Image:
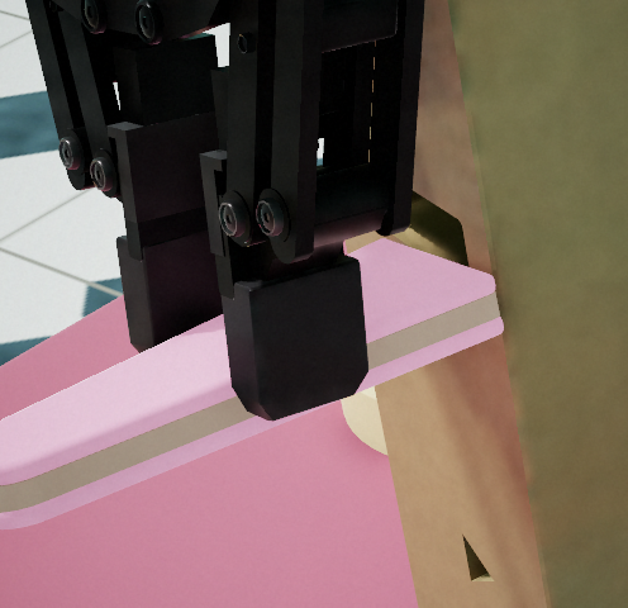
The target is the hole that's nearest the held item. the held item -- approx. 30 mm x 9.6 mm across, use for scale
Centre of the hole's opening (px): [413, 220]
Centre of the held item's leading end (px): [444, 282]
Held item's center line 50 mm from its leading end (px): [158, 408]
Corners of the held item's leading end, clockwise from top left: [385, 234], [495, 273], [507, 333], [397, 290]
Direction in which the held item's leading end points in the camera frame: [0.82, -0.36, 0.45]
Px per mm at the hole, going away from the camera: 2.5
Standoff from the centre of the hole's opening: 4.9 mm
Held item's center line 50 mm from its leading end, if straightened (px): [150, 413]
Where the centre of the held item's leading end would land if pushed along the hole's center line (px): [471, 270]
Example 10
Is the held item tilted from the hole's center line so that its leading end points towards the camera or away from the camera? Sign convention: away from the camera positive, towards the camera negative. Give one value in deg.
5
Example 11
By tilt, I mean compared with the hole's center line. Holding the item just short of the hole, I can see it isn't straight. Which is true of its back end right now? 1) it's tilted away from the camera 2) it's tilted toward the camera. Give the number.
2
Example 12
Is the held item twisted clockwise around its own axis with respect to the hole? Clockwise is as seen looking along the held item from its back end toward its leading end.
No
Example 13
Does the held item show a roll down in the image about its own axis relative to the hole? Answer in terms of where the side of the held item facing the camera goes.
No
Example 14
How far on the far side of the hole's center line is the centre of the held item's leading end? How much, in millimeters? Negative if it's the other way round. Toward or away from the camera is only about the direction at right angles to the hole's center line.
-13.1
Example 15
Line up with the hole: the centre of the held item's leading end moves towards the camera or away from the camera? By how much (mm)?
Away, 13.1 mm
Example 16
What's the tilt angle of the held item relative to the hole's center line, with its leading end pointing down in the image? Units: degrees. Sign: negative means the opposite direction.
0
